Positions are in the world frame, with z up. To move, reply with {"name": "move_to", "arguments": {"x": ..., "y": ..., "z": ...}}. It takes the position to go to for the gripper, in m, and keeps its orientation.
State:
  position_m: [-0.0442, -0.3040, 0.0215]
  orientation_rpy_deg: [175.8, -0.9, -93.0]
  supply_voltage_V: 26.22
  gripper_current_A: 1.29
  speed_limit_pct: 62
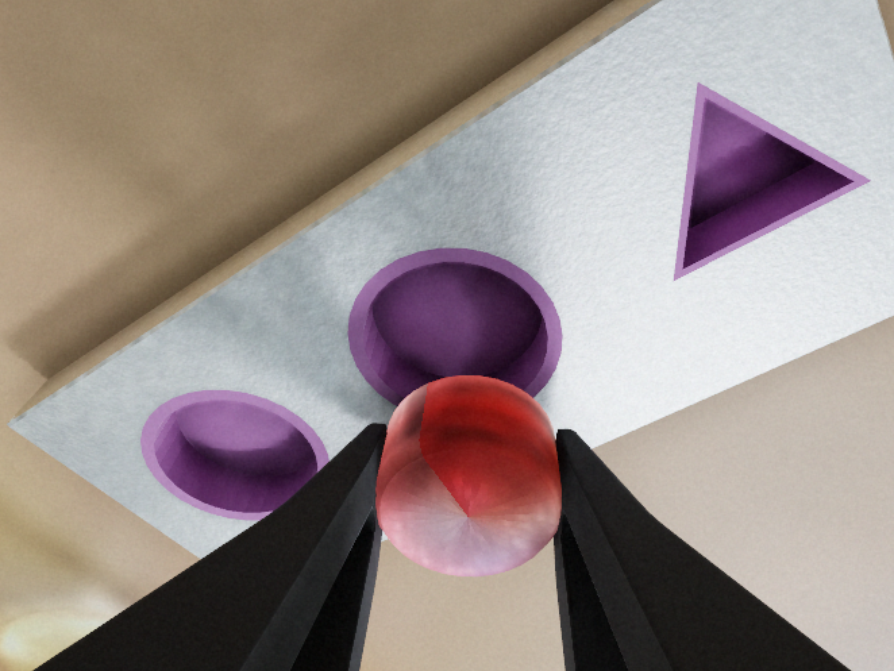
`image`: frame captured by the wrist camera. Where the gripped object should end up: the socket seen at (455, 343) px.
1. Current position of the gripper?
[-0.0442, -0.3040, 0.0215]

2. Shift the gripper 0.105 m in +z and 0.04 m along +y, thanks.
{"name": "move_to", "arguments": {"x": -0.0442, "y": -0.2640, "z": 0.1265}}

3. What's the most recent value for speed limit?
62%

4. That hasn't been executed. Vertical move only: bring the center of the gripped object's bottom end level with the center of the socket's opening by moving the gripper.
{"name": "move_to", "arguments": {"x": -0.0442, "y": -0.3040, "z": 0.0167}}
